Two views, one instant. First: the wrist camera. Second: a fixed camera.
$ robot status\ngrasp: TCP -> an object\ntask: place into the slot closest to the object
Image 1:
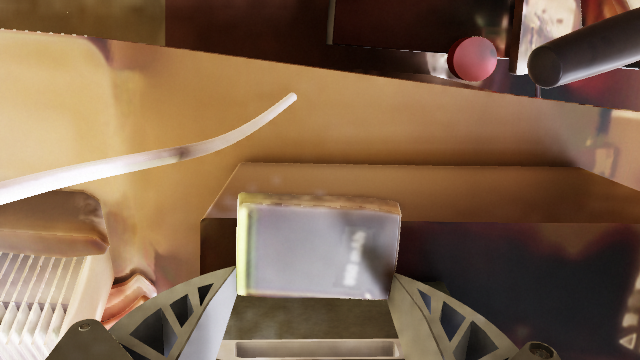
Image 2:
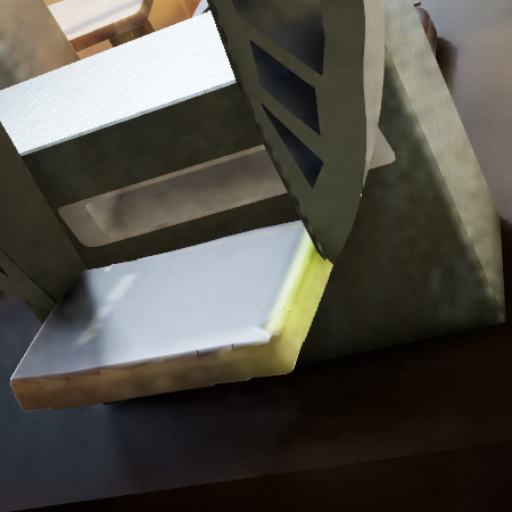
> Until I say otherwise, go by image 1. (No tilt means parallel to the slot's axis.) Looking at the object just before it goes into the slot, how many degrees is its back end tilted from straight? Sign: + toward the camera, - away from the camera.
+7°
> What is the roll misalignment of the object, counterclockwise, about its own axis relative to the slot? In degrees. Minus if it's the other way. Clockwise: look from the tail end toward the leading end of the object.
-1
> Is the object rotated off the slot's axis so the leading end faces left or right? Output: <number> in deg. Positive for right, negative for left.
0
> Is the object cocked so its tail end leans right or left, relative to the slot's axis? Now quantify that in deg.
0°
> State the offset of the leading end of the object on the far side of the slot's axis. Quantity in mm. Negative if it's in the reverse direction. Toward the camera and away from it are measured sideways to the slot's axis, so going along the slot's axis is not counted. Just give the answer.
0.2
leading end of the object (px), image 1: (315, 295)
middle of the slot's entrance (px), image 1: (315, 349)
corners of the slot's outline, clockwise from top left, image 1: (235, 341), (395, 340), (399, 356), (231, 358)
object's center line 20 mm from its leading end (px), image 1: (315, 247)
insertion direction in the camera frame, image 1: [0.00, 0.97, 0.26]
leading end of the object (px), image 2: (199, 254)
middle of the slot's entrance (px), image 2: (216, 186)
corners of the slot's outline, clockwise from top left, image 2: (83, 204), (342, 125), (362, 166), (107, 239)
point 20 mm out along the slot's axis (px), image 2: (200, 247)
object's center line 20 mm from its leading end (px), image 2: (173, 316)
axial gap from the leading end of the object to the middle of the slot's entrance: 22.0 mm
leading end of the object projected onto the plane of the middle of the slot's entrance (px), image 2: (217, 187)
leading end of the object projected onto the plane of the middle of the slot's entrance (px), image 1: (315, 348)
